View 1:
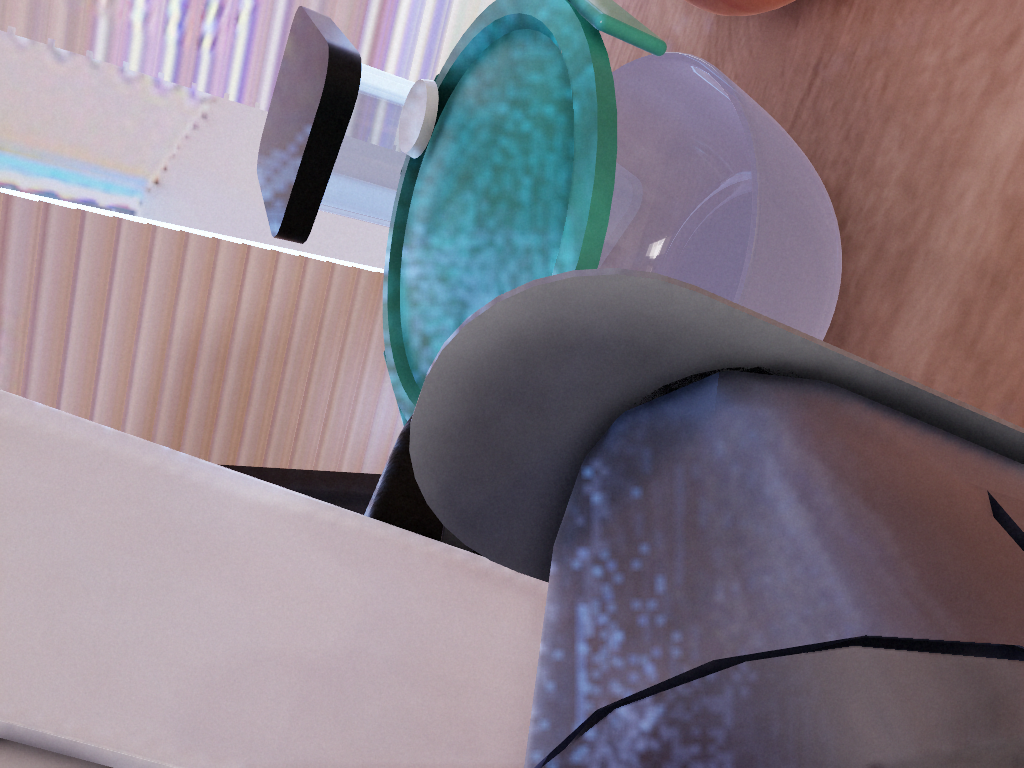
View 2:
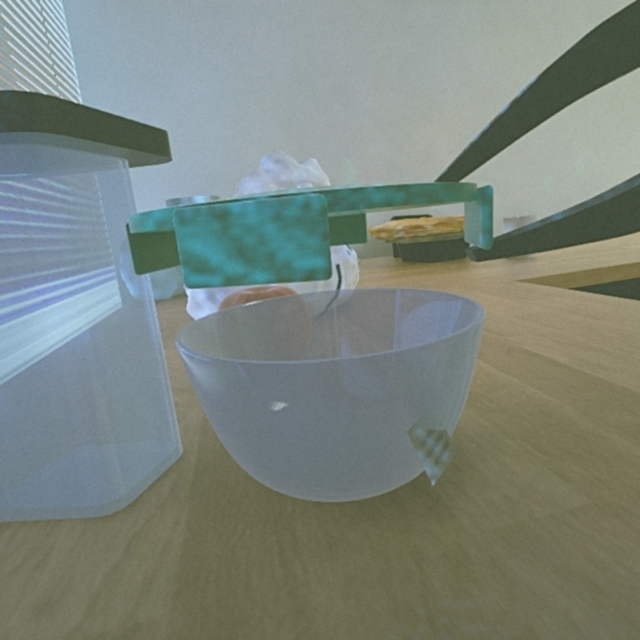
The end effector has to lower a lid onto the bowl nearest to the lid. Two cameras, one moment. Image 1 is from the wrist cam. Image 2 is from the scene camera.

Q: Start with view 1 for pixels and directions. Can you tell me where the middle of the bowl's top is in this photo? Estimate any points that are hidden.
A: [599, 257]
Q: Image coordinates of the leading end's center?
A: [525, 239]
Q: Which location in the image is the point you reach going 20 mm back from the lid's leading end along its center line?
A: [473, 226]
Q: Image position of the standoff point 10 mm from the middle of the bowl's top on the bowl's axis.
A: [576, 251]
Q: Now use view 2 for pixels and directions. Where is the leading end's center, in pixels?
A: [308, 258]
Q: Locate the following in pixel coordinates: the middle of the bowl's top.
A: [327, 313]
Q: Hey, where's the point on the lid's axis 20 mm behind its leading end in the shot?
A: [304, 213]
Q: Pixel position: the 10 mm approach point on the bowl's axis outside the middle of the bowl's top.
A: [326, 292]
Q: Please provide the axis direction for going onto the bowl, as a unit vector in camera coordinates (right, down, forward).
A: [0.10, 0.97, 0.23]
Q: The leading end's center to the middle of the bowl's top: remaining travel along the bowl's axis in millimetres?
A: 26.7 mm
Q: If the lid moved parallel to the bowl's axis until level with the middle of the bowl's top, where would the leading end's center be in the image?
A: [314, 315]
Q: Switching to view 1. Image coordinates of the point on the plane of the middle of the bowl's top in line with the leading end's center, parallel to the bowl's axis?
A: [589, 256]
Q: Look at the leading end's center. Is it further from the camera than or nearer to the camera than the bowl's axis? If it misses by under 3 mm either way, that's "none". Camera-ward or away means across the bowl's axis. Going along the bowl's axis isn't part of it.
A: Further
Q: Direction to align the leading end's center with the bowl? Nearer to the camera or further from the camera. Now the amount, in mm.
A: 6.6 mm nearer
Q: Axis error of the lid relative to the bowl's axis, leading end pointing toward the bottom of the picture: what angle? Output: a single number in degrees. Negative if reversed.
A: -1
